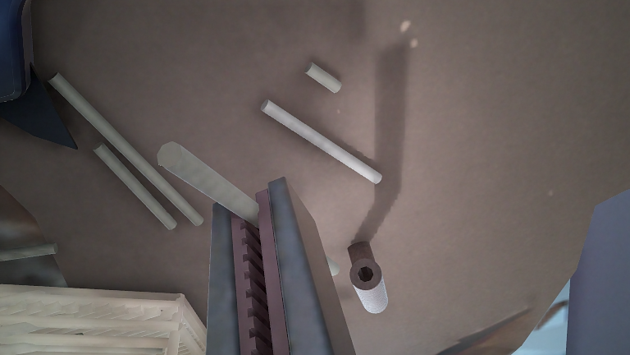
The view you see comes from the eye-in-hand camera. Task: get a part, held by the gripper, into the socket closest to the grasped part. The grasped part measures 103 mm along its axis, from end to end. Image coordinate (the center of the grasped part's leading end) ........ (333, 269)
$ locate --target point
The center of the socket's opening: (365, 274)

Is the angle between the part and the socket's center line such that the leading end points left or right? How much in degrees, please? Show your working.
Leading end at (333, 269)
50 mm back along its center line: (282, 233)
If it were straight, that would be at (306, 224)
The difference has a component of 24.1 px left
At about 3.96 px/mm, that's 24.1 / 3.96 = 6.1 mm
Its back end leans asin(6.1 / 50) = 7° that way, so its leading end points right
So: right, 7 degrees
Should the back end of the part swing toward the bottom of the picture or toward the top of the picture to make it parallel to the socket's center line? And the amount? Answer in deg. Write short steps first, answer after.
Leading end at (333, 269)
50 mm back along its center line: (282, 233)
If it were straight, that would be at (306, 224)
The difference has a component of 7.6 px toward the bottom of the picture
At about 3.89 px/mm, that's 7.6 / 3.89 = 2.0 mm
Its back end leans asin(2.0 / 50) = 2° that way, so its leading end points toward the top of the picture
So: up, 2 degrees
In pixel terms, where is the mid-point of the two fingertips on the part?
(267, 224)
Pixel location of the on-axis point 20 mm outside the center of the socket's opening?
(360, 260)
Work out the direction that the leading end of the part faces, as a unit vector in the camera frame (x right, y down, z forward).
[0.28, 0.33, 0.90]
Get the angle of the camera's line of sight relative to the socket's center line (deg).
13 degrees
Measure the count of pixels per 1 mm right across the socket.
2.9
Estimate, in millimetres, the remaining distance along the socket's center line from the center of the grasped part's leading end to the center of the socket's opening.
Unclear from nearly end-on: about 0 to 15 mm. A side view would settle it.
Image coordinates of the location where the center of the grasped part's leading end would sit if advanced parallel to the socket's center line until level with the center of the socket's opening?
(335, 273)
